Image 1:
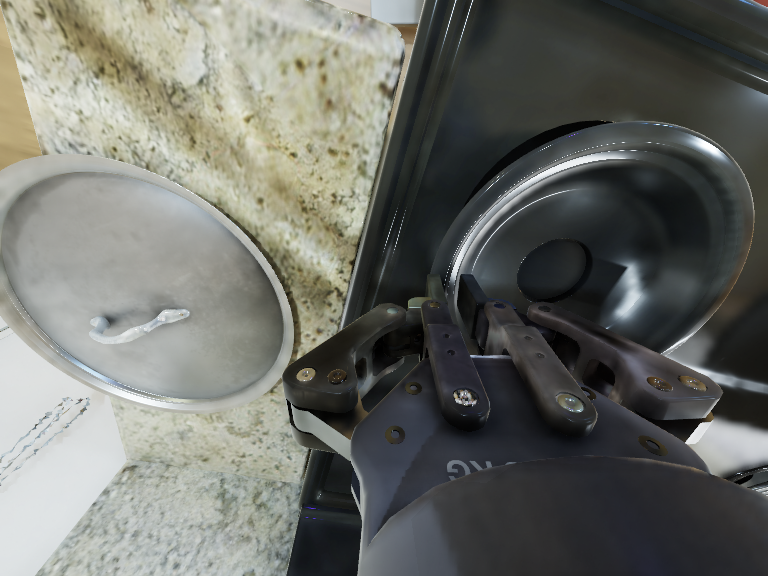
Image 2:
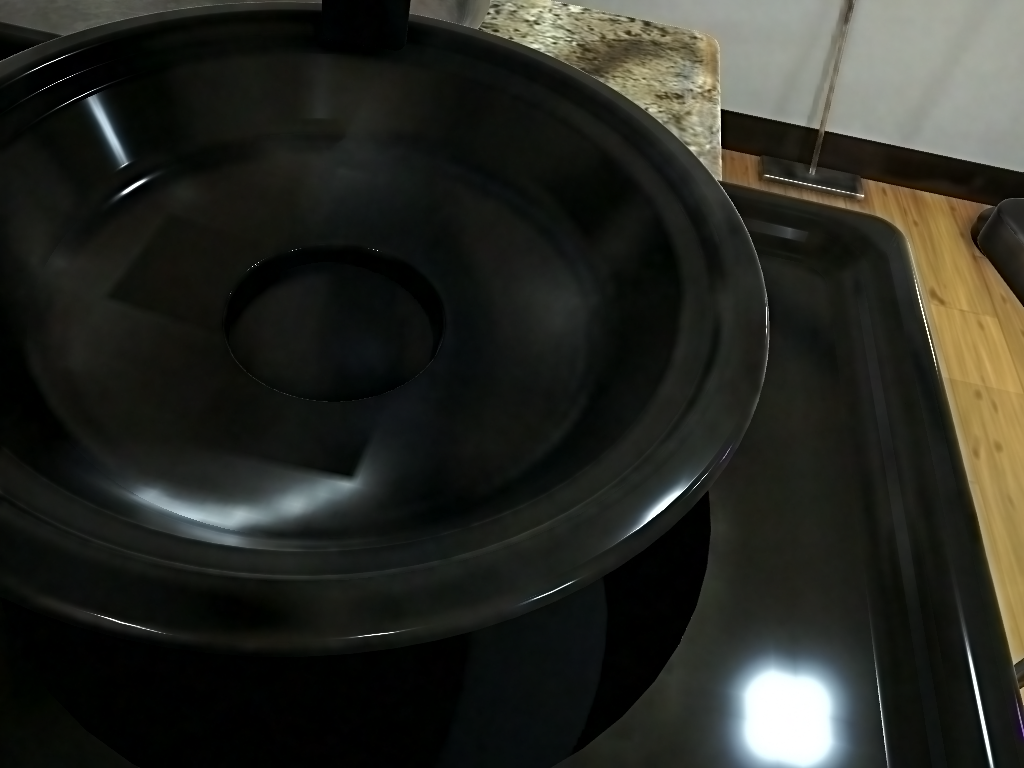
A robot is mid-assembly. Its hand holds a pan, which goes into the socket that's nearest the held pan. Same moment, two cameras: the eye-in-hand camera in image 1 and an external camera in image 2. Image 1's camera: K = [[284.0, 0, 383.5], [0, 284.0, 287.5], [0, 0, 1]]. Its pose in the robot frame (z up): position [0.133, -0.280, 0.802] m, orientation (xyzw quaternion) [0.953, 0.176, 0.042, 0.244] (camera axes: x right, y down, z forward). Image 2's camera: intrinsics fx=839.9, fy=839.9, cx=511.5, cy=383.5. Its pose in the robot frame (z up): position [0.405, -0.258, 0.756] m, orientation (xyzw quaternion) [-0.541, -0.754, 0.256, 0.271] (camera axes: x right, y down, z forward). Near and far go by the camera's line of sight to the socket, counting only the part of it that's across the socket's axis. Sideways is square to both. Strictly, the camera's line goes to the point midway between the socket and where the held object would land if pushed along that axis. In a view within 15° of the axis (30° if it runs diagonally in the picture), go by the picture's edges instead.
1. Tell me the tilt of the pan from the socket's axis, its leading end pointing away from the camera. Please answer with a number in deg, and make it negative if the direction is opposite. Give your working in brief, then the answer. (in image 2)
If it were straight, the pan would be seen about 46° from end-on
It's seen about 45° from end-on
Its tail end leans 46 - 45 = 1° towards the camera, so its leading end points away from the camera
Answer: 1
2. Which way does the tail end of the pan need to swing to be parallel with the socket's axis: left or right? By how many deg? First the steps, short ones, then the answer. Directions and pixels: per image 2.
Leading end at [336, 330]
30 mm back along its center line: [335, 227]
If it were straight, that would be at [334, 225]
The difference has a component of 1.8 px right
At about 4.95 px/mm, that's 1.8 / 4.95 = 0.4 mm
Its tail end leans asin(0.4 / 30) = 1° that way, so its leading end points left
Answer: left, 1°
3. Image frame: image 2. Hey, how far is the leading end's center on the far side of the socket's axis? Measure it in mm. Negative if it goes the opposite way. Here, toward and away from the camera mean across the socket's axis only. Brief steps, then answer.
Image 2: leading end at [336, 330], socket at [376, 453]
Image 1: leading end at [550, 270], socket at [556, 244]
Let g be the gap along the axis, d the offset away from image 2's camera, and s the offset to the right in image 2
s ≈ -9.2 mm
In image 2 it looks 28.2 mm out along the axis: 0.62 g + 0.79 d + 0.03 s = 28.2
In image 1 it looks 8.4 mm out along the axis: 0.59 g - 0.69 d - 0.43 s = 8.4
Solving: g = 25.9 mm, d = 15.7 mm
Answer: 15.7
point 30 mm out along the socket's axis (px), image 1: [579, 259]
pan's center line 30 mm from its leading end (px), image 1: [576, 290]
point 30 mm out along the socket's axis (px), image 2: [378, 367]
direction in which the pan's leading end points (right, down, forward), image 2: [-0.15, 0.66, 0.73]
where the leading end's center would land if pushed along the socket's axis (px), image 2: [338, 404]
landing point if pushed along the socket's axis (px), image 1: [533, 256]
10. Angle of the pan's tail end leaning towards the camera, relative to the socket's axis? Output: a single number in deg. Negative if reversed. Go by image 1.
-1
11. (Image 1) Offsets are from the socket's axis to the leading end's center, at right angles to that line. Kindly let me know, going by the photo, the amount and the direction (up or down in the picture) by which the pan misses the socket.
Down, 16.5 mm
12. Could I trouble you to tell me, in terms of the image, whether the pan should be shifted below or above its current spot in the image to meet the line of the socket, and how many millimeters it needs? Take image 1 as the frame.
Above, 16.5 mm
